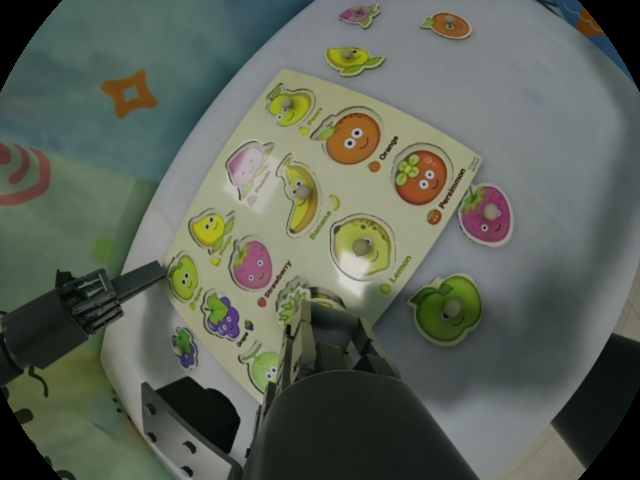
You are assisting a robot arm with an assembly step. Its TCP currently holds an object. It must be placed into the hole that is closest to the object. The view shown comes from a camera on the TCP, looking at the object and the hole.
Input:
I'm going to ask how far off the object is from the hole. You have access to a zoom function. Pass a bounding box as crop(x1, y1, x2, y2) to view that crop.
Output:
crop(250, 210, 410, 370)
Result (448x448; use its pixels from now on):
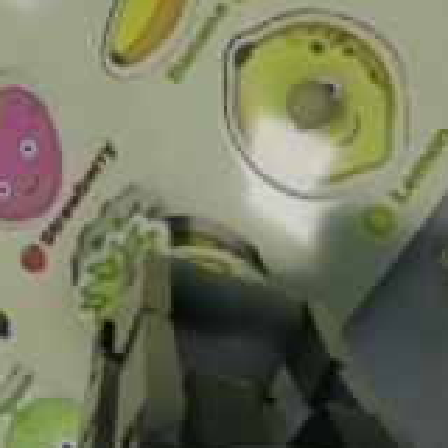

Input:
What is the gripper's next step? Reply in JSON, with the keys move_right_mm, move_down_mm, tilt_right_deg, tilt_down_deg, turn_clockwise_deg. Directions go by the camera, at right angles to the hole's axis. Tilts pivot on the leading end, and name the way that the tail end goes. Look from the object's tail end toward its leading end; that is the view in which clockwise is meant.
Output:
{"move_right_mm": -5.5, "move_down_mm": -7.1, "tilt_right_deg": -3, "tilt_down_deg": -1, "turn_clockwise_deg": 0}

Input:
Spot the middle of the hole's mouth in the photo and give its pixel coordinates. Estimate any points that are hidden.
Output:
[168, 287]

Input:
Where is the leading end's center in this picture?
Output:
[180, 316]

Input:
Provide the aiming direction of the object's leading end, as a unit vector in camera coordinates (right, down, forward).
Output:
[0.27, 0.06, 0.96]

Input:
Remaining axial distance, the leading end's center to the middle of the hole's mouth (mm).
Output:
5.4 mm

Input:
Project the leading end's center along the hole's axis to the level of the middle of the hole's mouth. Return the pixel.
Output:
[186, 312]

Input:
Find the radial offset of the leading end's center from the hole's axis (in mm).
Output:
9.0 mm
